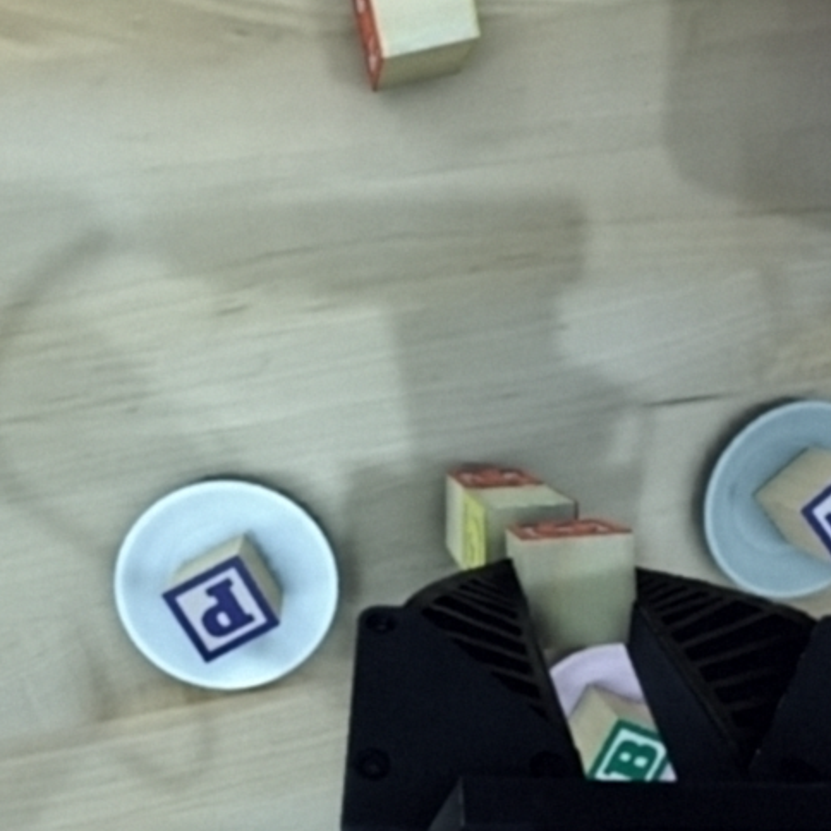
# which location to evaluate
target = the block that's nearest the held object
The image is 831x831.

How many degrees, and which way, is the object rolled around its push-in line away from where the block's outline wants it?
2° counterclockwise.

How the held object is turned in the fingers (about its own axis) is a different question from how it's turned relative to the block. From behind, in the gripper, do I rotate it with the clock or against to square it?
with

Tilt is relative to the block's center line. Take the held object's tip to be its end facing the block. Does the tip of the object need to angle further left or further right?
Further left

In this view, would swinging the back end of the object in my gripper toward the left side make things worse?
Yes

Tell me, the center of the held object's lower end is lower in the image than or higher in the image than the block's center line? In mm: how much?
lower, 4.5 mm

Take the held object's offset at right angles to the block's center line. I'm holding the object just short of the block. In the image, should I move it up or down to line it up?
up

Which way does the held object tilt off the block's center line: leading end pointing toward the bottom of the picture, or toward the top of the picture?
down

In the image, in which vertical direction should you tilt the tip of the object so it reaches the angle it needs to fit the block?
Up

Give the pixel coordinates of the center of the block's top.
[531, 550]

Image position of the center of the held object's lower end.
[556, 571]

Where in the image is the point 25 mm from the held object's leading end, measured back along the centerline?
[576, 588]

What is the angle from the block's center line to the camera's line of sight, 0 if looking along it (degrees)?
24°

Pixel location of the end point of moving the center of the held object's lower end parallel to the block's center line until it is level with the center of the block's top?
[548, 563]

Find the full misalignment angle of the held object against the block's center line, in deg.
10°
